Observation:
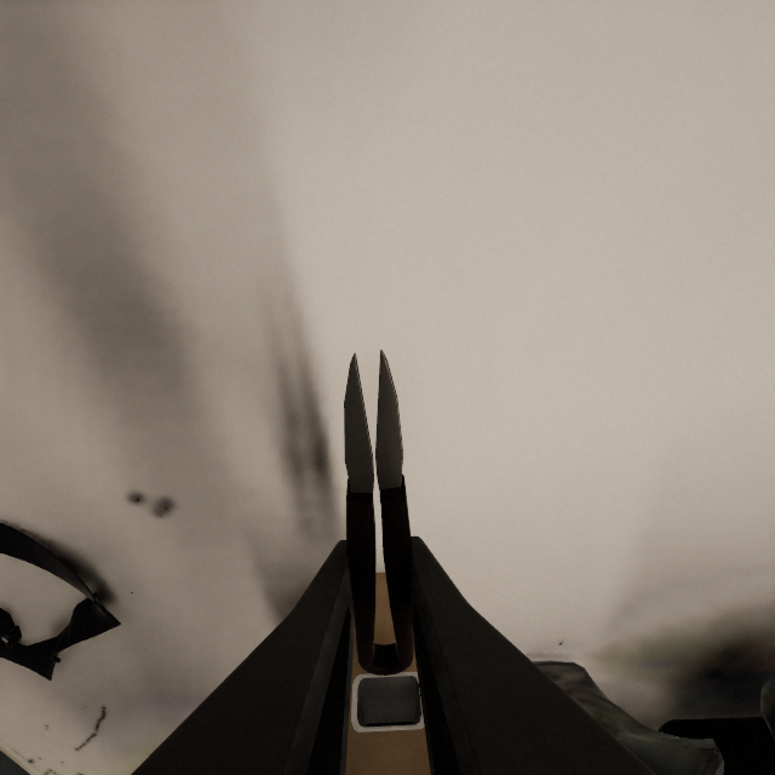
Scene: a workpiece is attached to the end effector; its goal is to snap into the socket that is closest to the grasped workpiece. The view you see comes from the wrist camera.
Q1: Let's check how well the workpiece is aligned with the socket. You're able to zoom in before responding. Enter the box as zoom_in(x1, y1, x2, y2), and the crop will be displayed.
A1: zoom_in(230, 435, 570, 775)
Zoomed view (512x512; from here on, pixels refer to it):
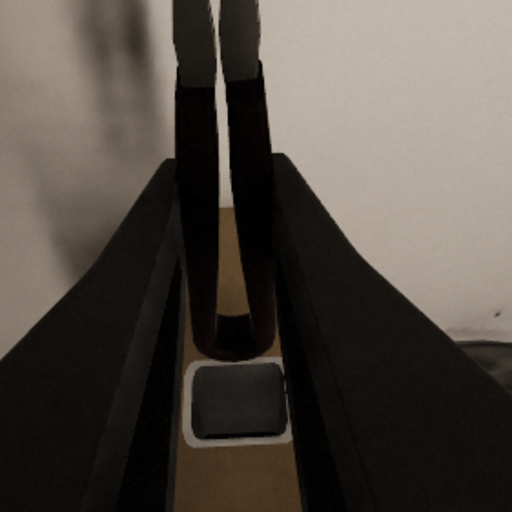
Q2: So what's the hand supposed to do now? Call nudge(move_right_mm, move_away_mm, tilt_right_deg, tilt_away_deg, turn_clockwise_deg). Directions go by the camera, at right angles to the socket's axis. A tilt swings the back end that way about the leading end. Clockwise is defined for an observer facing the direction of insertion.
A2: nudge(0.2, 1.9, 0, 1, 0)
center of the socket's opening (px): (238, 399)
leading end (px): (235, 344)
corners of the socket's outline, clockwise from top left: (192, 366), (282, 362), (289, 435), (190, 440)
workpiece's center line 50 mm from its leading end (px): (225, 185)
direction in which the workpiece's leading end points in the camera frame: [0.03, 0.87, 0.49]
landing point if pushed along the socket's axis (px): (238, 409)
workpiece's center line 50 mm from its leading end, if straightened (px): (227, 182)
